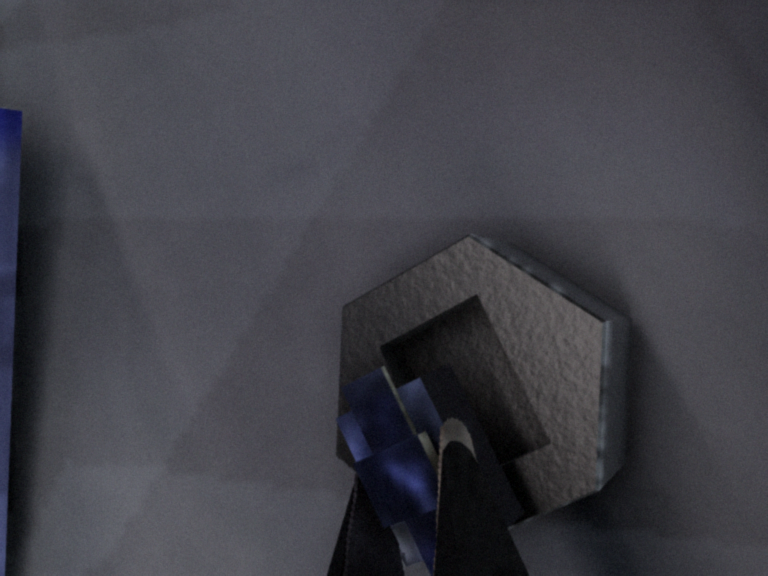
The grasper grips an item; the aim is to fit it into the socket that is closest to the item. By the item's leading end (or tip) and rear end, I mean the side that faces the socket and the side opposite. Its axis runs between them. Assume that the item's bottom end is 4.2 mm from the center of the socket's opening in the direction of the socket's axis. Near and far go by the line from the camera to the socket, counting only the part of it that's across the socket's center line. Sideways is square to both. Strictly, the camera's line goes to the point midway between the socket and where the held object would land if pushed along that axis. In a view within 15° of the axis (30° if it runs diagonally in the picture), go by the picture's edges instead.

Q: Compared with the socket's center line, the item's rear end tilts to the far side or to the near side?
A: Far side
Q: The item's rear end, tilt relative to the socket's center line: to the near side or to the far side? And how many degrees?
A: 14° to the far side
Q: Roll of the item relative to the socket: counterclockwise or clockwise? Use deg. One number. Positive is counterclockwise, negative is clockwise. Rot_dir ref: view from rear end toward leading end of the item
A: -2
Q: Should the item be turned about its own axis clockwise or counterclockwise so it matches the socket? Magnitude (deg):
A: 2° counterclockwise
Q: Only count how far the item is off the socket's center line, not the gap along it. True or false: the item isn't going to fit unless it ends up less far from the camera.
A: True
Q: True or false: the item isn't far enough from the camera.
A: False
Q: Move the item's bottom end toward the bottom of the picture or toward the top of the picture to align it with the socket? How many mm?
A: 8.4 mm up
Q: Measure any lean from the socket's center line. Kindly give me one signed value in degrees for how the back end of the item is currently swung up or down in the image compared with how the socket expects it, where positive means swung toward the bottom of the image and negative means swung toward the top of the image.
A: +6°
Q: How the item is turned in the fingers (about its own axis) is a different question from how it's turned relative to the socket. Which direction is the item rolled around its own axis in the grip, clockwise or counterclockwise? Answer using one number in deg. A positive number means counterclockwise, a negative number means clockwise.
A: -1
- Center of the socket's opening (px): [461, 393]
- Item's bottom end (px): [441, 455]
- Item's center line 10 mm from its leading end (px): [408, 477]
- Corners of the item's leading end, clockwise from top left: [366, 403], [449, 362], [524, 513], [434, 543]
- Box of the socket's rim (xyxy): [379, 294, 550, 491]
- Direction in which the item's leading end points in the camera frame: [0.56, -0.18, 0.81]
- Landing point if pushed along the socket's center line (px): [450, 451]
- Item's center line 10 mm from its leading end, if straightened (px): [419, 465]
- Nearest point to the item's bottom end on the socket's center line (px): [453, 395]
